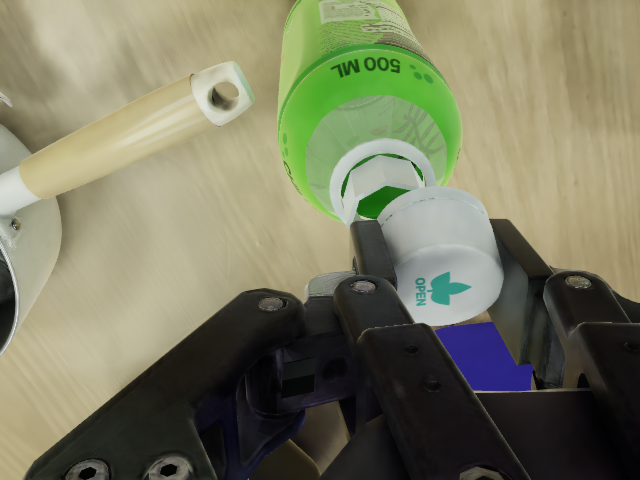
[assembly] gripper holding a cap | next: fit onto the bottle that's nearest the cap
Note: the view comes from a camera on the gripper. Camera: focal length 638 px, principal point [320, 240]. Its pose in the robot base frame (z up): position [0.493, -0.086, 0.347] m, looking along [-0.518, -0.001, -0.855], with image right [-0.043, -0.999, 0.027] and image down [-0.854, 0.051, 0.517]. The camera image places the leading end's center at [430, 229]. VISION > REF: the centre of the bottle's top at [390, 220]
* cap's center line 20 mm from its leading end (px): [441, 287]
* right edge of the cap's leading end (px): [488, 216]
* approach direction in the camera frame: [-0.03, -0.52, 0.86]
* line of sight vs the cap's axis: 45°

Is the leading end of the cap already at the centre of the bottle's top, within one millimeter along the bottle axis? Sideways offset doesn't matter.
no
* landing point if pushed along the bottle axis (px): [423, 209]

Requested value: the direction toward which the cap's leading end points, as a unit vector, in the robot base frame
[0.24, -0.02, -0.97]

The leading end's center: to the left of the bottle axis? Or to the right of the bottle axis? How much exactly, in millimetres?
right, 9.6 mm

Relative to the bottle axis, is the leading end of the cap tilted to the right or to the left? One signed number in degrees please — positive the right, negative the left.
+5

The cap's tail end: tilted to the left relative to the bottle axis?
yes

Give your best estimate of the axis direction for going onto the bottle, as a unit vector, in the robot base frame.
[0.00, 0.00, -1.00]

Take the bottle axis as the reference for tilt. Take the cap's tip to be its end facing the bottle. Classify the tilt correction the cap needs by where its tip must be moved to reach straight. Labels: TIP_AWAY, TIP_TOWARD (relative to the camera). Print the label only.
TIP_AWAY

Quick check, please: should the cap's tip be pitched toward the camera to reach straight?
No

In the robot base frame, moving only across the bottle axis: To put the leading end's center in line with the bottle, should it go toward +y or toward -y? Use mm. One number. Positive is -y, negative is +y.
-9.2

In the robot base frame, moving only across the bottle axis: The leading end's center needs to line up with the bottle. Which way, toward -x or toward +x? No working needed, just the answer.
-x
